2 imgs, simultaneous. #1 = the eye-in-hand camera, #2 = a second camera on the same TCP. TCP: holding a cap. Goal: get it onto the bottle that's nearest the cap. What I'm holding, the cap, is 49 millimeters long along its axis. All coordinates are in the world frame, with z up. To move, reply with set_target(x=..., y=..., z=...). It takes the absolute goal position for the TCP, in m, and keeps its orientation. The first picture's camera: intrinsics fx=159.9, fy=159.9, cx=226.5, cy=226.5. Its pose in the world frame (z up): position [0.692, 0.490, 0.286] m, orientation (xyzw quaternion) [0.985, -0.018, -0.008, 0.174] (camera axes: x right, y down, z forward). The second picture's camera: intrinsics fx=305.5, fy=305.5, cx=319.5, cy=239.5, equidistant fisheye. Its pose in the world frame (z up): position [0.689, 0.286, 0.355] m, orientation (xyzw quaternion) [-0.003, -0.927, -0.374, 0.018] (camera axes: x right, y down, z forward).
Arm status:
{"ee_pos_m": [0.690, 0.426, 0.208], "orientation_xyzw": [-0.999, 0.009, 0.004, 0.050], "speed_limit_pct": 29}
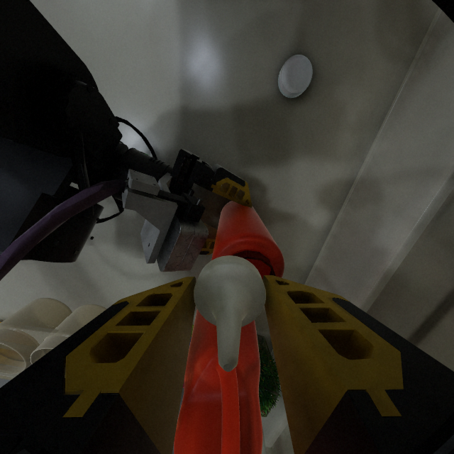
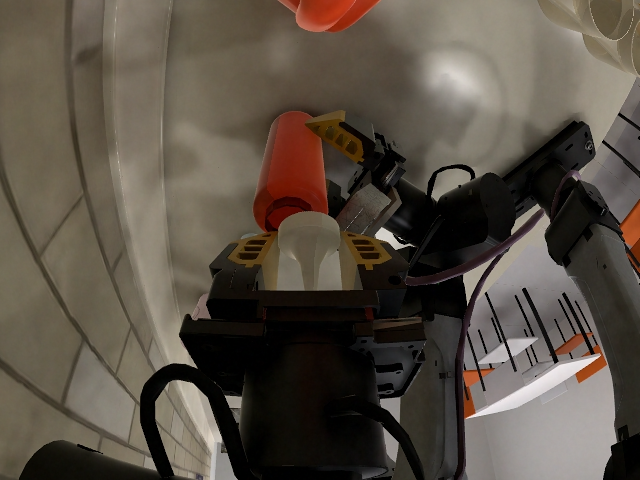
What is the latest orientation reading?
[-0.999, 0.009, 0.004, 0.050]
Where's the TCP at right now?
[0.690, 0.426, 0.208]
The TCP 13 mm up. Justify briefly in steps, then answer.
Now at [0.690, 0.426, 0.208]
Move by [0.000, 0.000, 0.013]
x: 0.690 + 0.000 = 0.690
y: 0.426 + 0.000 = 0.426
z: 0.208 + 0.013 = 0.221
Answer: set_target(x=0.690, y=0.426, z=0.221)
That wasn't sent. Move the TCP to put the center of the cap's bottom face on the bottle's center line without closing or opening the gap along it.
set_target(x=0.703, y=0.426, z=0.208)
